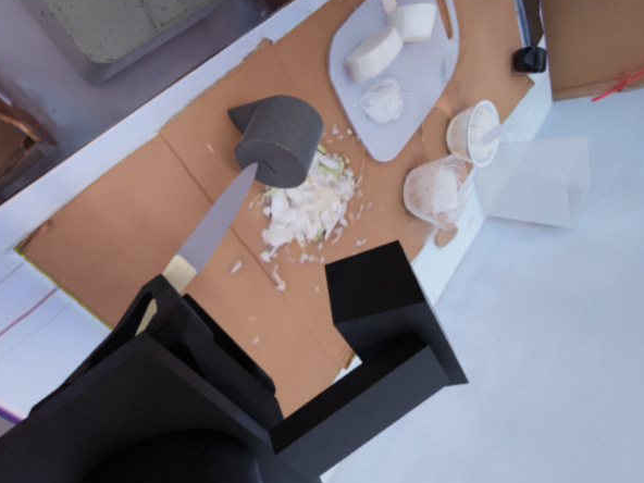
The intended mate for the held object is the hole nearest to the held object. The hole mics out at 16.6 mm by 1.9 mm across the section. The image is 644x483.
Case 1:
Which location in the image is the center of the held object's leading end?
(257, 163)

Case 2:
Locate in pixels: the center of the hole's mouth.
(269, 166)

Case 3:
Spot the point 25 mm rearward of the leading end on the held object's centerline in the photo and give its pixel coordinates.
(242, 183)

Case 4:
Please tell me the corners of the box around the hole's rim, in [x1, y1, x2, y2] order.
[262, 160, 276, 172]

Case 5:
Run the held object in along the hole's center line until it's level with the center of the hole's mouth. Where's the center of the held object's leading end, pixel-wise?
(258, 159)

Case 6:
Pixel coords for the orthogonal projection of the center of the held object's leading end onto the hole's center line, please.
(267, 169)

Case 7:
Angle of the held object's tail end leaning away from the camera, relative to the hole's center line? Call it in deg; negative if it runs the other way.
-6

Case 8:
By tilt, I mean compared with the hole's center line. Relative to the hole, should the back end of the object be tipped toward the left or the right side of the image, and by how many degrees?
Toward the right side, 7 degrees

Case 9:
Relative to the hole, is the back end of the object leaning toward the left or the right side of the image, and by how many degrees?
Toward the left side, 7 degrees

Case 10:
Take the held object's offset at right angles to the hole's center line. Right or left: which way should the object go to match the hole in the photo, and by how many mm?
Right, 10.5 mm

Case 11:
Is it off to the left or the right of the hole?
left

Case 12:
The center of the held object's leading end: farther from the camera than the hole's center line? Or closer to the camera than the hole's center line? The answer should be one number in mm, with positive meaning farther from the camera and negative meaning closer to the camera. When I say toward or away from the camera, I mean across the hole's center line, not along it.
-2.2

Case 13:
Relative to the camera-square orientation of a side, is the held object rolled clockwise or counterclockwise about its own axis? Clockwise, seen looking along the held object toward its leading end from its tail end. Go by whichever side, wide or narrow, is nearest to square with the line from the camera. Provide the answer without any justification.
Clockwise
